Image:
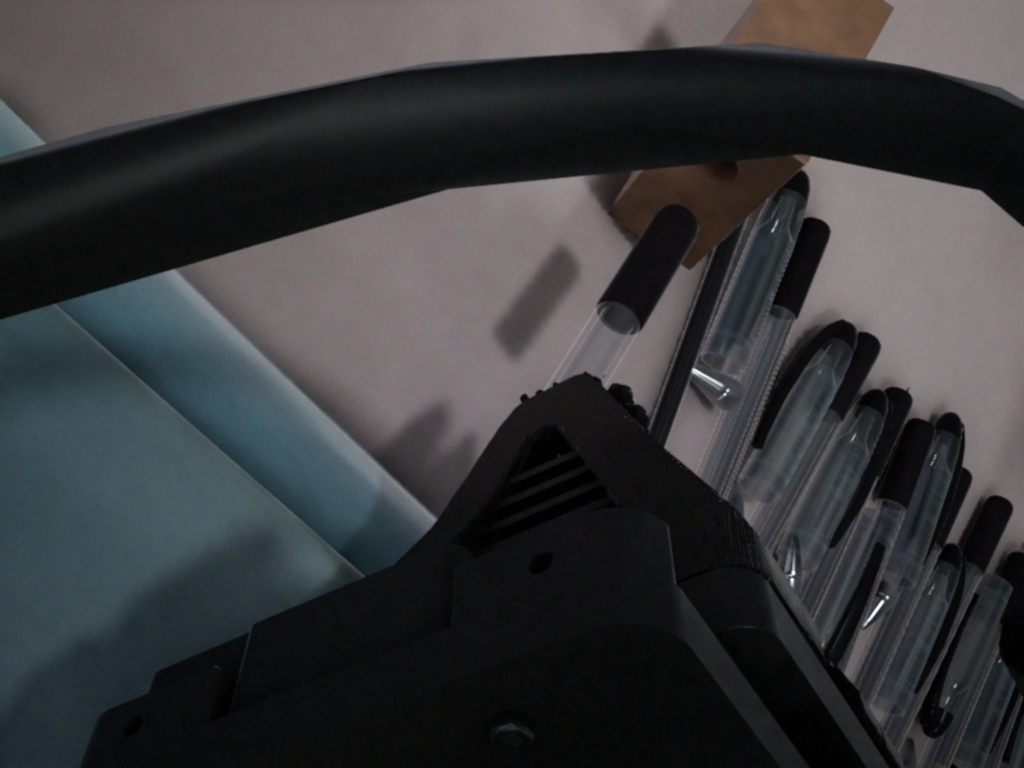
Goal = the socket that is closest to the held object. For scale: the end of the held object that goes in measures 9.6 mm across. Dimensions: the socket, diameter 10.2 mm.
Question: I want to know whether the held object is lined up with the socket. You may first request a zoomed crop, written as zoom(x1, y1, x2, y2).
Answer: zoom(540, 110, 810, 380)
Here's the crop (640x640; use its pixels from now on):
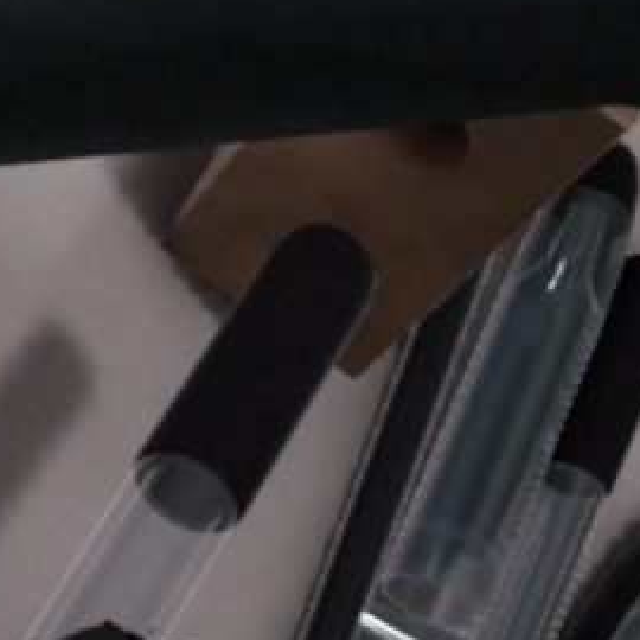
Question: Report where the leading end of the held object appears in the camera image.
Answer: (331, 258)
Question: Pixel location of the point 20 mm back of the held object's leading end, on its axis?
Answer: (231, 419)
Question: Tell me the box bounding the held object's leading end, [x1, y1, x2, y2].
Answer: [281, 216, 381, 300]
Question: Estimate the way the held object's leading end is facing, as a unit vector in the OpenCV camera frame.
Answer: [0.47, -0.72, 0.51]
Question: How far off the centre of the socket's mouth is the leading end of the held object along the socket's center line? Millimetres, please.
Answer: 15.9 mm
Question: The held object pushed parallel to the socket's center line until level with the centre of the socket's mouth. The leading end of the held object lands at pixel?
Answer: (412, 123)
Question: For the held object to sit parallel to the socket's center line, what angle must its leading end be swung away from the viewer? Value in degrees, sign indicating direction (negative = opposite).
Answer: -9
